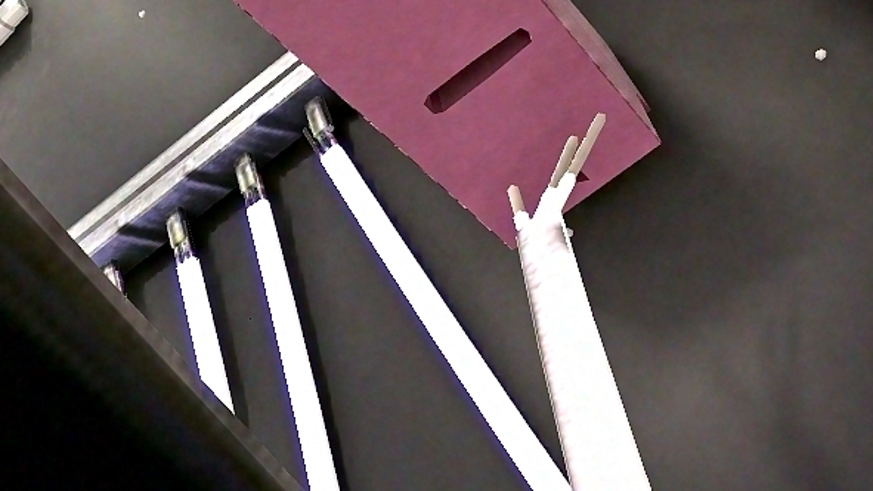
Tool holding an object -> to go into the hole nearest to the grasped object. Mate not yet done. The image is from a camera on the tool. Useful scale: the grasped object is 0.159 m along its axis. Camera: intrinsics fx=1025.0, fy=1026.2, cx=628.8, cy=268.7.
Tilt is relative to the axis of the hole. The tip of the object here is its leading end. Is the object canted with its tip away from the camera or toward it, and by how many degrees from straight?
Tip away from the camera, 14°
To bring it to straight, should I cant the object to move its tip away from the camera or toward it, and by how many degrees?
Tip toward the camera, 14°
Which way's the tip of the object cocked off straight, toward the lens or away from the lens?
Away
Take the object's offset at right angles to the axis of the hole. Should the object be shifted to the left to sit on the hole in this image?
Yes
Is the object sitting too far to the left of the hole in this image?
No
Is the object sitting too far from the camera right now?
Yes
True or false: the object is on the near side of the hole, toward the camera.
False
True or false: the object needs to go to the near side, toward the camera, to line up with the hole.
True
